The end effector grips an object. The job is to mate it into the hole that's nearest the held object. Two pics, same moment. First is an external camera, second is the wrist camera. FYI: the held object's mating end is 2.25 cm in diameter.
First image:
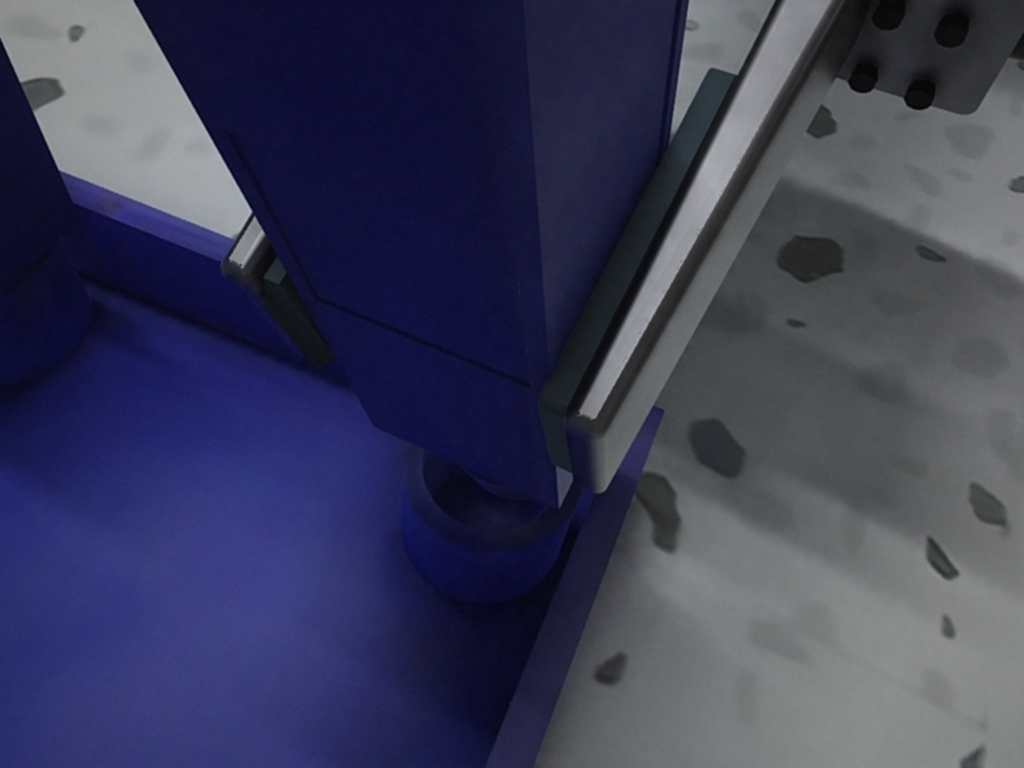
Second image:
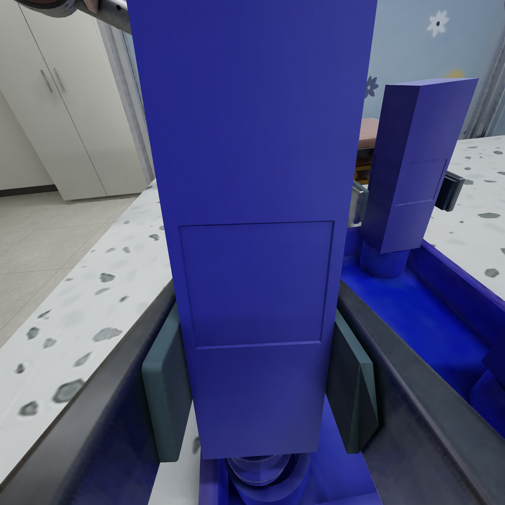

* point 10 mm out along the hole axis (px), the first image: (497, 436)
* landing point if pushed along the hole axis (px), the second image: (258, 454)
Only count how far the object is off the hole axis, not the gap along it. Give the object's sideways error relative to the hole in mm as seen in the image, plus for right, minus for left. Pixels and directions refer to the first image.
+4.1 mm
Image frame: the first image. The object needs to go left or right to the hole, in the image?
Left
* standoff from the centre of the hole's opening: 4.2 mm
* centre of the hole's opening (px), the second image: (266, 441)
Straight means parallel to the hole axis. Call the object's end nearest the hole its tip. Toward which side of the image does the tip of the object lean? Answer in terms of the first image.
Right
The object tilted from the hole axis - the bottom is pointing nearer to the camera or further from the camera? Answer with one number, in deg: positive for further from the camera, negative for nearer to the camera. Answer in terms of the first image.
+10
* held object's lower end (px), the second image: (257, 450)
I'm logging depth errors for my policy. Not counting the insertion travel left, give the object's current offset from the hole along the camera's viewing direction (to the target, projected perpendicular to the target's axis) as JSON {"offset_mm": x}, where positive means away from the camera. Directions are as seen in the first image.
{"offset_mm": 2.8}
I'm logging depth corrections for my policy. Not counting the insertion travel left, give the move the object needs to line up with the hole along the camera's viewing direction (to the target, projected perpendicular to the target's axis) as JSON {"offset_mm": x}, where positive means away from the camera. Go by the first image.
{"offset_mm": -2.8}
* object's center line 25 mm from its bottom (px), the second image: (256, 402)
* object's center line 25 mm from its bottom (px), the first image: (510, 382)
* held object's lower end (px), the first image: (520, 444)
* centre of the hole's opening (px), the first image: (492, 465)
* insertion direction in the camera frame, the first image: [-0.10, 0.56, 0.82]
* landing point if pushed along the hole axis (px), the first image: (518, 456)
